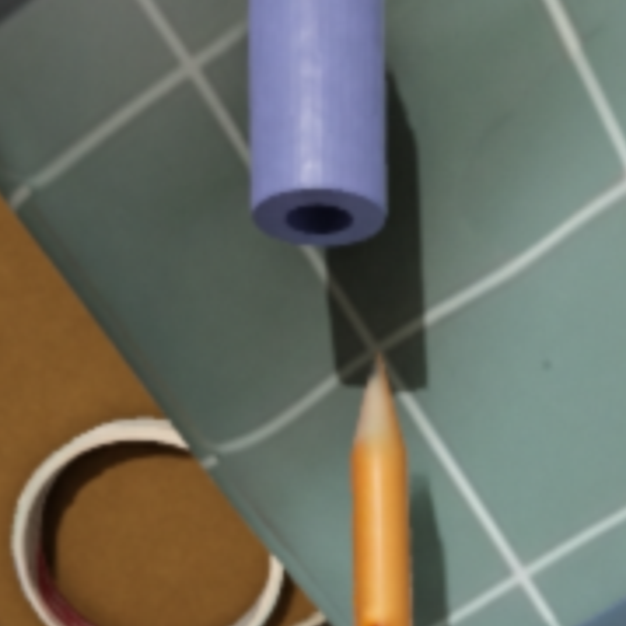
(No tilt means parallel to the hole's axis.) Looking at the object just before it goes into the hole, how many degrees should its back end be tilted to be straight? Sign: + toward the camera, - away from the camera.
-5°

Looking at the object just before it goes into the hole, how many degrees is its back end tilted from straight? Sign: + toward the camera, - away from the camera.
+5°

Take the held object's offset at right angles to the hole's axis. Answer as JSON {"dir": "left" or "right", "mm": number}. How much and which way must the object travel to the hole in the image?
{"dir": "left", "mm": 7}

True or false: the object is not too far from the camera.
False

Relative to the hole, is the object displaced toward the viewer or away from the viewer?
Away from the viewer
